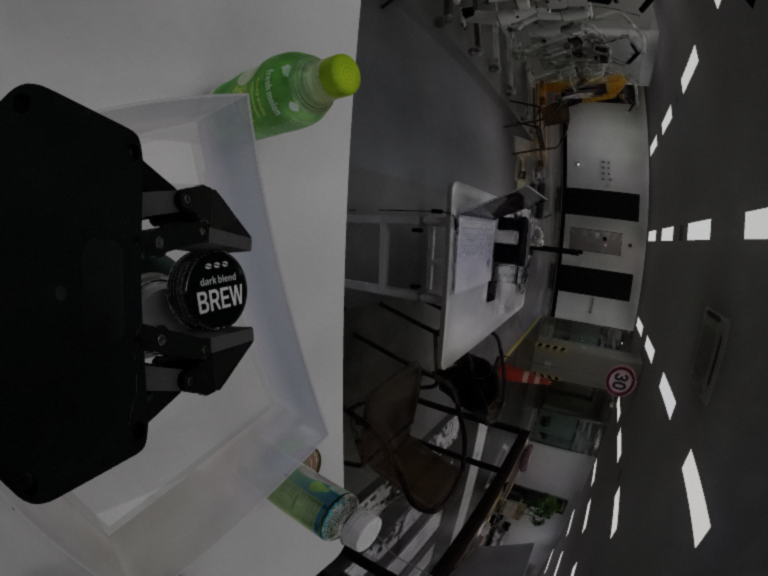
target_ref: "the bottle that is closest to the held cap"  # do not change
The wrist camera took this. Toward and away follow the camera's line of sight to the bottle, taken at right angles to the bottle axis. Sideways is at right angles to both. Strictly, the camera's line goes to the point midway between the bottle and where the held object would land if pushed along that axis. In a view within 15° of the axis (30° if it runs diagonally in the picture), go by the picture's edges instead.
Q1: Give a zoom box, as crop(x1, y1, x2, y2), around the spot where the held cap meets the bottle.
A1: crop(90, 170, 310, 390)
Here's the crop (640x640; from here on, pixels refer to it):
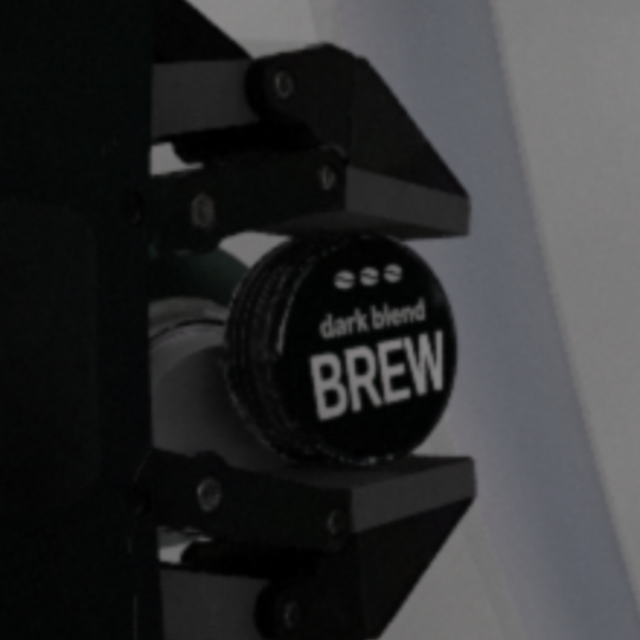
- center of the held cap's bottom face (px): (315, 350)
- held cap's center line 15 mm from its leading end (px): (364, 349)
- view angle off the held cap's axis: 32°
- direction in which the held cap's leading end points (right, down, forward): [-0.89, 0.02, 0.46]
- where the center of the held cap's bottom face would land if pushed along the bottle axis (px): (298, 344)
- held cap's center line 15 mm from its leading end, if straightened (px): (355, 364)
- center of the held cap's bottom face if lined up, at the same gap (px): (242, 453)
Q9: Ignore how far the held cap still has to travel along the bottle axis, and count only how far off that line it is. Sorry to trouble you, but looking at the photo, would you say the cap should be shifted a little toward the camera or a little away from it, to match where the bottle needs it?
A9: toward
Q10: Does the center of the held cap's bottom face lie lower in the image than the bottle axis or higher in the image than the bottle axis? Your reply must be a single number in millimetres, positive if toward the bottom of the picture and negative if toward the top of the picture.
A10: -20.9
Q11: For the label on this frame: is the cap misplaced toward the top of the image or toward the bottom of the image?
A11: Top
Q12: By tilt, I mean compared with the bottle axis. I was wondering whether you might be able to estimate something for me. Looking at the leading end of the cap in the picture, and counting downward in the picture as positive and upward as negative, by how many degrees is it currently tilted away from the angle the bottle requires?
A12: +11°
